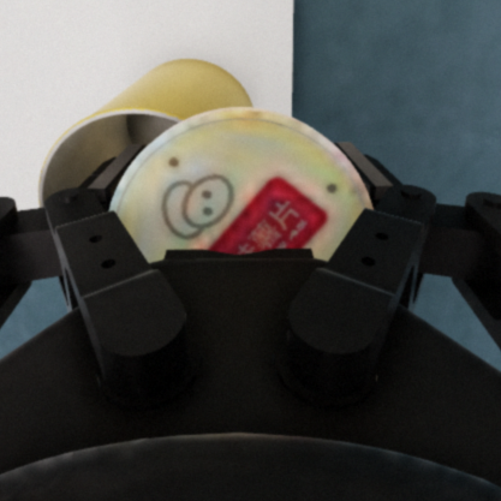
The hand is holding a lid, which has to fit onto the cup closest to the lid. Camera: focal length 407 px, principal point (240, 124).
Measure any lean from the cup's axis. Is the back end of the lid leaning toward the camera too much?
Yes

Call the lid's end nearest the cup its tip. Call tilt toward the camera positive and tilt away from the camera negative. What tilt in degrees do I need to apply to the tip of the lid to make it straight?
+13°

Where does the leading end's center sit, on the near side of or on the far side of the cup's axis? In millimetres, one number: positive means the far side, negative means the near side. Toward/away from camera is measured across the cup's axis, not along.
-10

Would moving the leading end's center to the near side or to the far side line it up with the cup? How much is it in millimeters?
far side, 10 mm

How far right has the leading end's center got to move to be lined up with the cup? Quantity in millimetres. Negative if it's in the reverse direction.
-29

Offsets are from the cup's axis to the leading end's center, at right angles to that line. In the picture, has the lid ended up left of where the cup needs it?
No
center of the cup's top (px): (143, 211)
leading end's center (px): (241, 232)
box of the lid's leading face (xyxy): [115, 107, 366, 348]
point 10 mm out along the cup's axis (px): (133, 229)
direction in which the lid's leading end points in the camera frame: [-0.01, -0.13, 0.99]
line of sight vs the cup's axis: 35 degrees
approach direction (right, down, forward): [0.06, -0.33, 0.94]
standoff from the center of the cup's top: 11 mm
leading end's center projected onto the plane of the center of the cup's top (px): (243, 212)
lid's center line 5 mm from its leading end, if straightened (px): (240, 243)
